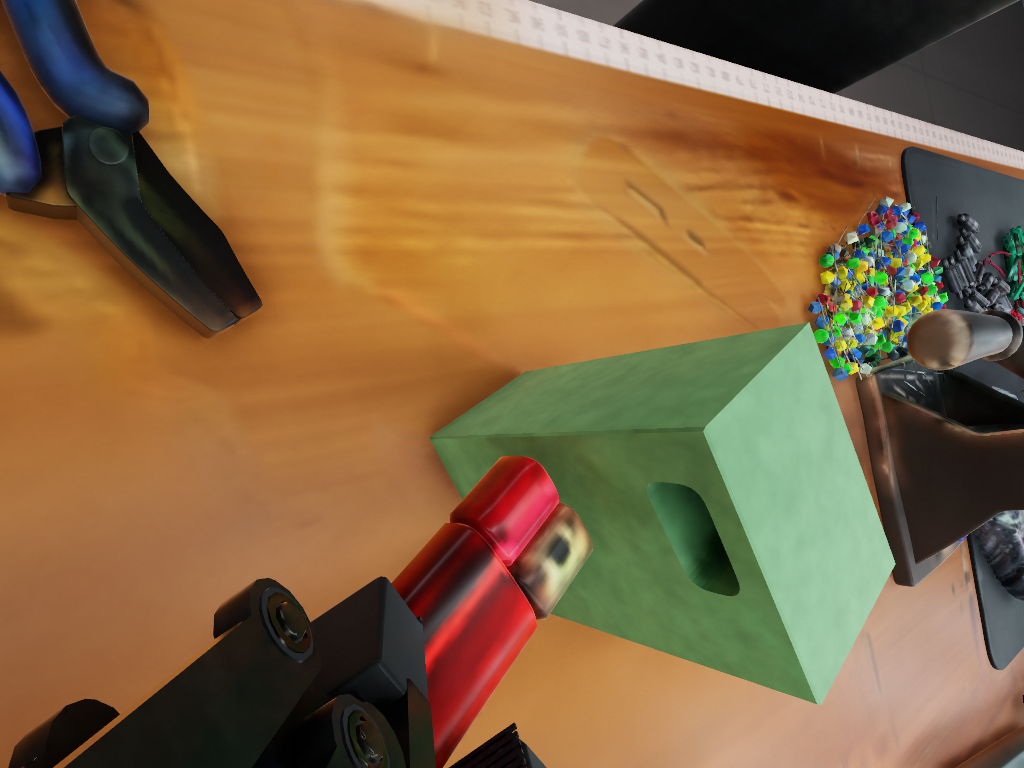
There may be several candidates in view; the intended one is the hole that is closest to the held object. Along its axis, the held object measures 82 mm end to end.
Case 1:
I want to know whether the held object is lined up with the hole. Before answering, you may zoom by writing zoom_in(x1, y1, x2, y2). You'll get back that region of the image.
zoom_in(220, 120, 800, 700)
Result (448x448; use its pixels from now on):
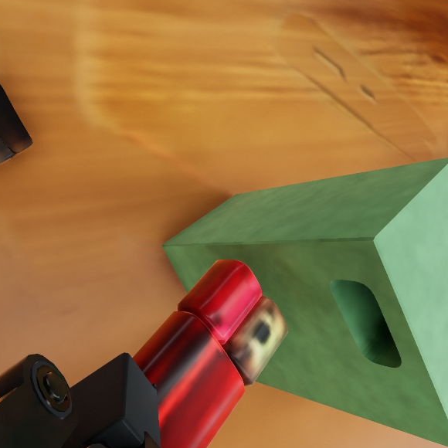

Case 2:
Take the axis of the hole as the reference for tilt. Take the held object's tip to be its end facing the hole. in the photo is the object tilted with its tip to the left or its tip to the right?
left

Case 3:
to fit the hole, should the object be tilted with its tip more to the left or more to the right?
right
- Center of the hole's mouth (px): (365, 324)
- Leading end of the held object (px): (256, 292)
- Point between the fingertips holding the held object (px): (149, 443)
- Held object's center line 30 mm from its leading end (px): (166, 409)
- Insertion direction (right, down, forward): [0.69, -0.47, 0.55]
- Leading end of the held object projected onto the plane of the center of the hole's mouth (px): (289, 263)
